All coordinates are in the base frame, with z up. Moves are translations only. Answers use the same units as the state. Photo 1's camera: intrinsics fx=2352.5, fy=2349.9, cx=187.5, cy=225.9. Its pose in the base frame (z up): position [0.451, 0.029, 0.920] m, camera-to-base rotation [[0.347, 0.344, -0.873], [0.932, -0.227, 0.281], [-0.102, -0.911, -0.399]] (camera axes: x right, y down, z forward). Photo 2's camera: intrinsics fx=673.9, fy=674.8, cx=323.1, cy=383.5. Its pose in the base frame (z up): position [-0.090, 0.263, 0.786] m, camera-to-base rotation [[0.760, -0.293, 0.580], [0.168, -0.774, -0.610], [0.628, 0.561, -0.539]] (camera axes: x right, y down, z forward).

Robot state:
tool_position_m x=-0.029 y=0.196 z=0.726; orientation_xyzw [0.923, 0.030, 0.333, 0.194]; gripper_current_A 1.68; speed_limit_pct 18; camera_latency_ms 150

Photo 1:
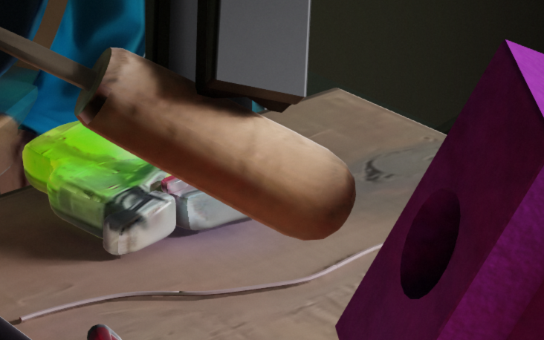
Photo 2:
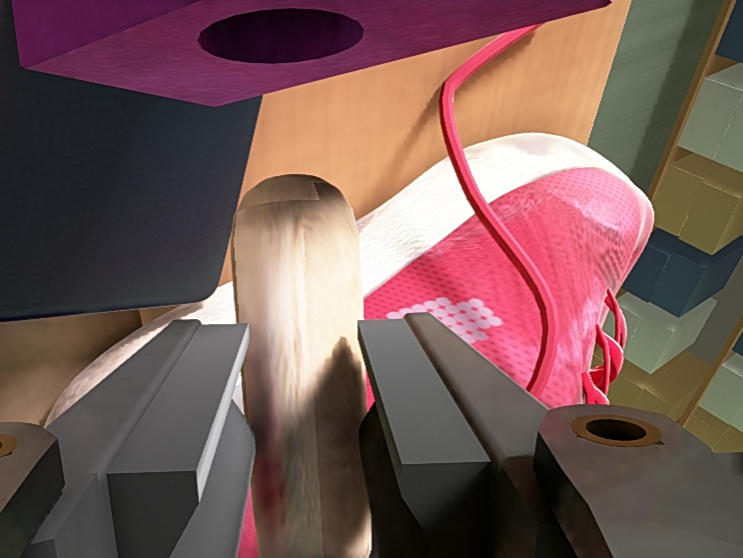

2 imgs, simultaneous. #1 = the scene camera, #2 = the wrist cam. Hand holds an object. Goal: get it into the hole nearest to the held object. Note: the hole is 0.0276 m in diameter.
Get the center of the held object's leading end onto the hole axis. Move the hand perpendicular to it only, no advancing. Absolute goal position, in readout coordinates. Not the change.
x=-0.029 y=0.196 z=0.726

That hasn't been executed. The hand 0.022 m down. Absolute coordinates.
x=-0.029 y=0.196 z=0.704
